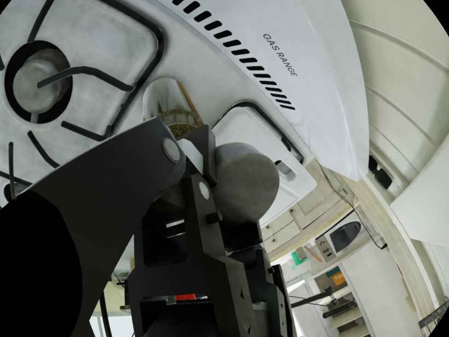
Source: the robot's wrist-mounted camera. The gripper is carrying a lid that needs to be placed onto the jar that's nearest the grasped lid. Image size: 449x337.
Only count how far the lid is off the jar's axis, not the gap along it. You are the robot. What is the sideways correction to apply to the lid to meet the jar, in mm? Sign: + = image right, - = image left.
-18.4 mm
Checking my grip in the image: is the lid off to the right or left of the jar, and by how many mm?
Right, 18.4 mm
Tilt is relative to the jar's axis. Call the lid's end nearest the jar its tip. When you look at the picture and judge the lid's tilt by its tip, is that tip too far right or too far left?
The tip is too far left.
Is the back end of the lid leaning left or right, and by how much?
Right, 8°
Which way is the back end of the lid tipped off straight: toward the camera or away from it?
The back end is tipped toward the camera.
